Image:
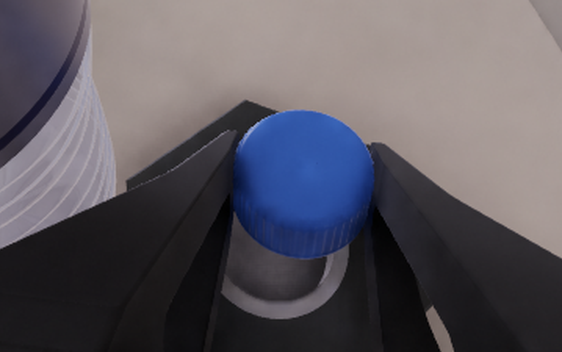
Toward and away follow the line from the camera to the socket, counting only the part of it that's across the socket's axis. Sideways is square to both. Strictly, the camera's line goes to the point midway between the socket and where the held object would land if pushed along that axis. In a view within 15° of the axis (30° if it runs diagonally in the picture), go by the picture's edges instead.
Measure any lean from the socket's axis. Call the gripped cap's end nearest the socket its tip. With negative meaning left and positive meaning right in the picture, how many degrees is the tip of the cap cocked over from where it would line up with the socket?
10°
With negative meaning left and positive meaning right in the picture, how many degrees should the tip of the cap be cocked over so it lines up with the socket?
-10°
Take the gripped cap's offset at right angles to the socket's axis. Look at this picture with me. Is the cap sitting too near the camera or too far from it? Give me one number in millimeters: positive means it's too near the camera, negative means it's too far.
-4.1 mm
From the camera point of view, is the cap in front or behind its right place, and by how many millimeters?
Behind, 4.1 mm
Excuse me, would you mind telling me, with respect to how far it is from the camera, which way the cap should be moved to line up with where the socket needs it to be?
Nearer the camera
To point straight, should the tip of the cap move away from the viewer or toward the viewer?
away
